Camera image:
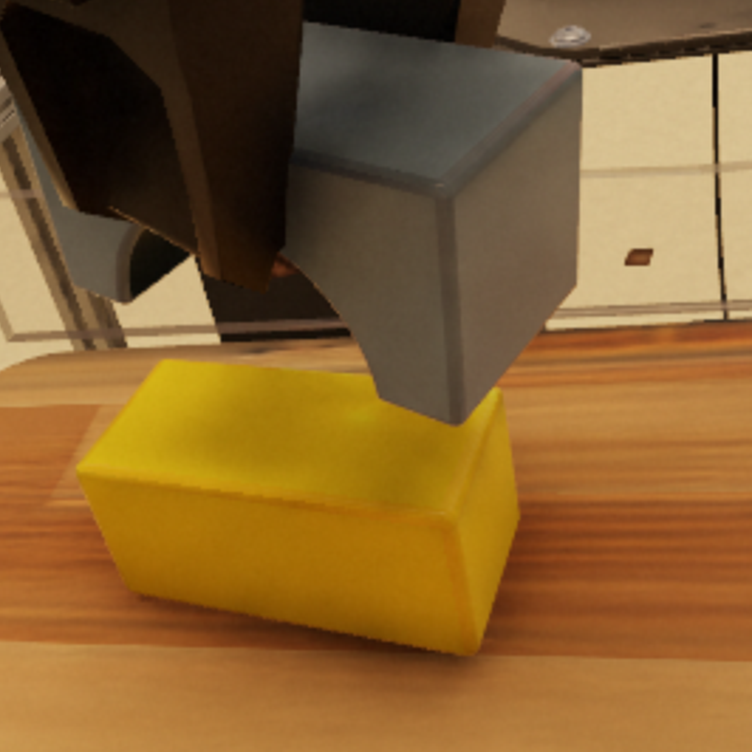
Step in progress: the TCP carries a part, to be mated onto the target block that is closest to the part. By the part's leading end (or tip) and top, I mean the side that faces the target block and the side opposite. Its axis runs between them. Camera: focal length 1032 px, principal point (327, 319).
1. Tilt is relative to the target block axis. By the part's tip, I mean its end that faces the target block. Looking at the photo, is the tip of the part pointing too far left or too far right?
It's pointing too far left.

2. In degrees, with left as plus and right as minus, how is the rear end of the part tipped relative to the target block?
-4°

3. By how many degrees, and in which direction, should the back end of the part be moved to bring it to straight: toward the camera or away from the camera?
4°, away from the camera

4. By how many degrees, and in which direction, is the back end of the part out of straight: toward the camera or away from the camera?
4°, toward the camera

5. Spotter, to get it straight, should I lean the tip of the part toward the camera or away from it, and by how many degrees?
Toward the camera, 4°

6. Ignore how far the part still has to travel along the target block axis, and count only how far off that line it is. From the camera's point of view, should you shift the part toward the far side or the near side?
The far side

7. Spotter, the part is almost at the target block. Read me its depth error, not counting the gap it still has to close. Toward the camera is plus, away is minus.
+9 mm

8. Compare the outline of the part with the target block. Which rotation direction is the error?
Clockwise

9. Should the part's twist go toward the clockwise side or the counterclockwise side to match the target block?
counterclockwise

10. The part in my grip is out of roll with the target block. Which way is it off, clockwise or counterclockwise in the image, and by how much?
Clockwise, by 14°.

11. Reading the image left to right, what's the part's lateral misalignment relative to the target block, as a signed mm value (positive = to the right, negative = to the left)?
+9 mm

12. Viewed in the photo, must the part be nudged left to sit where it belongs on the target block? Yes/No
Yes

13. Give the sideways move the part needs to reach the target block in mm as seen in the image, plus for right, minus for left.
-9 mm
